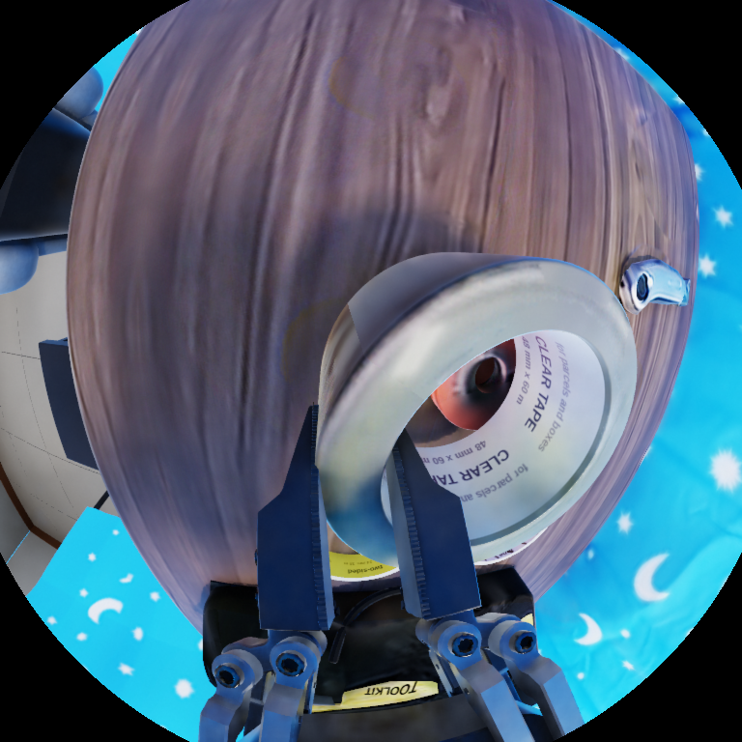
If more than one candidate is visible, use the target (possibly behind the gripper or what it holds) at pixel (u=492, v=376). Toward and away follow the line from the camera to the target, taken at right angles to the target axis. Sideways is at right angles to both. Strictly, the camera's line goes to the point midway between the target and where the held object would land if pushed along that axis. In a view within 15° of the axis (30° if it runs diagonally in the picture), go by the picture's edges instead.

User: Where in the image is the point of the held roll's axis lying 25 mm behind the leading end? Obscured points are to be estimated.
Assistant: (466, 403)

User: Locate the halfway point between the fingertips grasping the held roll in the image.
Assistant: (347, 405)

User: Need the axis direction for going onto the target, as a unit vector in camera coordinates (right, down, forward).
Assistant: [-0.13, -0.32, 0.94]

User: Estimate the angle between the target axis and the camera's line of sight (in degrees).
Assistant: 38°

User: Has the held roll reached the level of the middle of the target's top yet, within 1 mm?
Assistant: no

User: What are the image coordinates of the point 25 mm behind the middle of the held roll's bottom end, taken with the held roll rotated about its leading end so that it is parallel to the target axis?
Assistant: (467, 400)

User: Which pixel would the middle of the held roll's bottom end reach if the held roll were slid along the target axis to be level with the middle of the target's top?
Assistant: (438, 372)

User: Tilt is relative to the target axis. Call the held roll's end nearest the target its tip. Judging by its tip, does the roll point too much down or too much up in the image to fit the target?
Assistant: up

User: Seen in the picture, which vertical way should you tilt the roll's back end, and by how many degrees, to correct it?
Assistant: Up, 3°

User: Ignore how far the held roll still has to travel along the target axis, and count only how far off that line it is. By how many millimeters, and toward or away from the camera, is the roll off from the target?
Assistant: 29 mm toward the camera.

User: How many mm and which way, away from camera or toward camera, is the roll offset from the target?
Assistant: 29 mm toward the camera.

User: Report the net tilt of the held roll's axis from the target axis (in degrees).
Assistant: 4°
